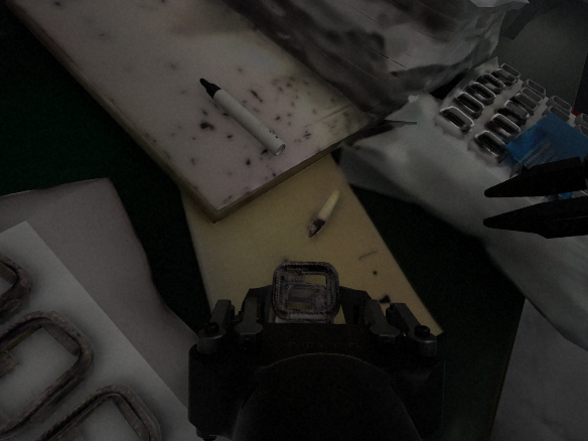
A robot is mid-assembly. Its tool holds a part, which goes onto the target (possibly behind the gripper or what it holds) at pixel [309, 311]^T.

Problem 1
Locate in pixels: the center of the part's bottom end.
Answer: (305, 293)

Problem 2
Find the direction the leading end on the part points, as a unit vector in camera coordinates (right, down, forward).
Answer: [-0.03, 0.64, 0.77]

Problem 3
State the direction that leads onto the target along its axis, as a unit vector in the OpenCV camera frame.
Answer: [-0.31, 0.58, 0.76]

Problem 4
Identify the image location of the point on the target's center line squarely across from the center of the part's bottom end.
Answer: (313, 306)

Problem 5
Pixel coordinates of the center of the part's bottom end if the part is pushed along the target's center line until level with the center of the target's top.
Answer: (301, 298)

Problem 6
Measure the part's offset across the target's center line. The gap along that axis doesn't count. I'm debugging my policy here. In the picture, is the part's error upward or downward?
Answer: Upward

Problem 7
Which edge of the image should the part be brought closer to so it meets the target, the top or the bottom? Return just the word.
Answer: bottom

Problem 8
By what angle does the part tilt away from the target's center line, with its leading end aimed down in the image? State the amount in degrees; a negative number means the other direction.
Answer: +2

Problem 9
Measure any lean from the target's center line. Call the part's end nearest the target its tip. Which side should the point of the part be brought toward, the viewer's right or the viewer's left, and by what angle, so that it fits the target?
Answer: The viewer's left, 16°

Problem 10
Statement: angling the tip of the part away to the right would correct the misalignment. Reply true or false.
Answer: false
